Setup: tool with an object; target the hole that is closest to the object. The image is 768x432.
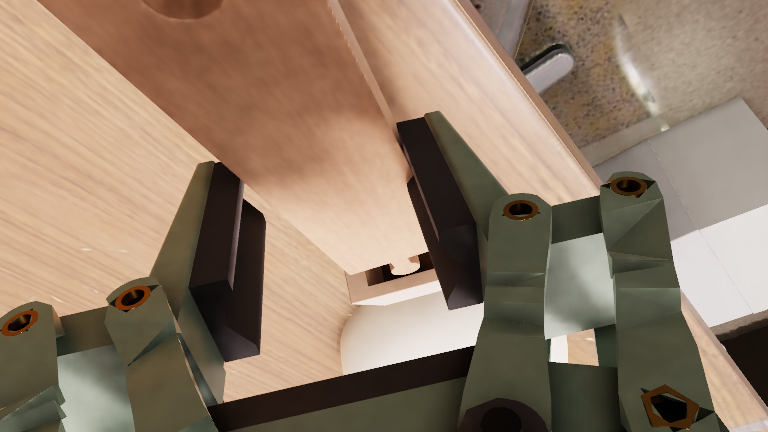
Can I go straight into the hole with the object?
No. Tilt the object's tail end 12.9 deg down in the image, pivoting on its leading end. Roll it 2.7 deg clockwise, as seen from its tail end. Move the object 1.6 mm up in the image. Then push it straight in.
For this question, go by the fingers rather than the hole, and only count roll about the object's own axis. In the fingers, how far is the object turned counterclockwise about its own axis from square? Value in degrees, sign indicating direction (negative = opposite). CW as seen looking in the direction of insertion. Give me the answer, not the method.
0.1
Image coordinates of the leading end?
(406, 261)
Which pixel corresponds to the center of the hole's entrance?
(410, 258)
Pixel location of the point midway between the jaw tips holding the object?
(328, 172)
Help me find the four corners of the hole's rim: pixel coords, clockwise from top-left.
(361, 256), (454, 229), (463, 260), (368, 286)
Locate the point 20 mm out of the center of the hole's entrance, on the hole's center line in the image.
(395, 253)
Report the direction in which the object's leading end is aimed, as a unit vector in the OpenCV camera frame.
[0.26, 0.37, 0.89]
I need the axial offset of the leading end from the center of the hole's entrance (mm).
4.3 mm
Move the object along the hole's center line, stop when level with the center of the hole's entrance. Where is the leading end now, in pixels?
(409, 262)
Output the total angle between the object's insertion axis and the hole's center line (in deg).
12.9 deg
